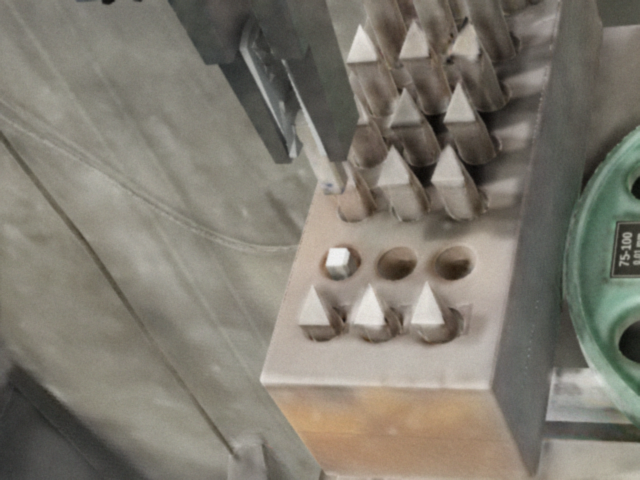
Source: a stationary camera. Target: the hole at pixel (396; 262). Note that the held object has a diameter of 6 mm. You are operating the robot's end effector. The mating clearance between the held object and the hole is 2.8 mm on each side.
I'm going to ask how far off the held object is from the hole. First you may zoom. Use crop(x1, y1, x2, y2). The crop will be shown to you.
crop(270, 140, 460, 330)
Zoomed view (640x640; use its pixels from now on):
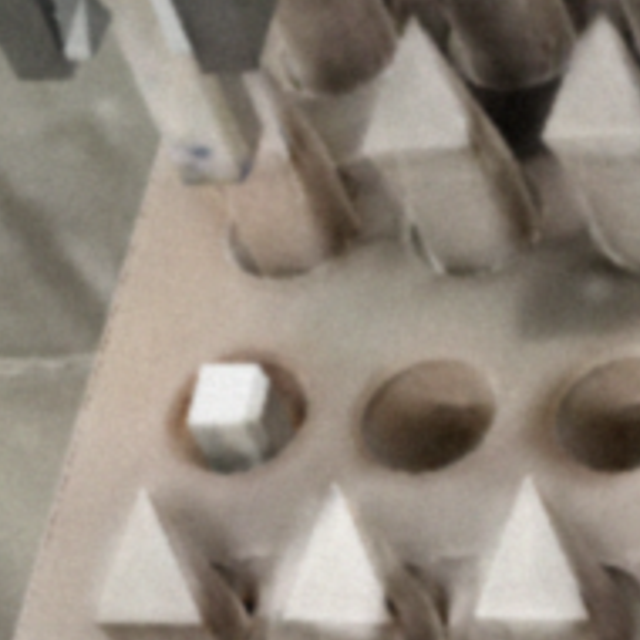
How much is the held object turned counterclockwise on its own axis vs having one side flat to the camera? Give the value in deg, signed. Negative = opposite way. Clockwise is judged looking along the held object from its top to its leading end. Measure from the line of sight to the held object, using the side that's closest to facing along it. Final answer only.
-30
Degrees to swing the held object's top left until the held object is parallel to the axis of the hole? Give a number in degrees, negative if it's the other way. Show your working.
Leading end at (227, 156)
10 mm back along its center line: (190, 71)
If it were straight, that would be at (187, 76)
The difference has a component of 4.4 px right
At about 12.84 px/mm, that's 4.4 / 12.84 = 0.3 mm
Its top leans asin(0.3 / 10) = 2° that way, so its leading end points left
So: 2
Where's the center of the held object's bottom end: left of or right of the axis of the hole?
Left
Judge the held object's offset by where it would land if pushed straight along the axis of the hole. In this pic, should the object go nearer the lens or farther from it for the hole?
Nearer
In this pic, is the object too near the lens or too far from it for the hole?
Too far
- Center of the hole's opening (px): (426, 411)
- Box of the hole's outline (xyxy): [357, 353, 496, 470]
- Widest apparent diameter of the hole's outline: 144 px
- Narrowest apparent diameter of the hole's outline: 109 px
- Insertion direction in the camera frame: [0.32, 0.60, 0.74]
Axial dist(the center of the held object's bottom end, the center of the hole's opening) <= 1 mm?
No
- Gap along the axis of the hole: 28.6 mm
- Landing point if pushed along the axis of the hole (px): (333, 368)
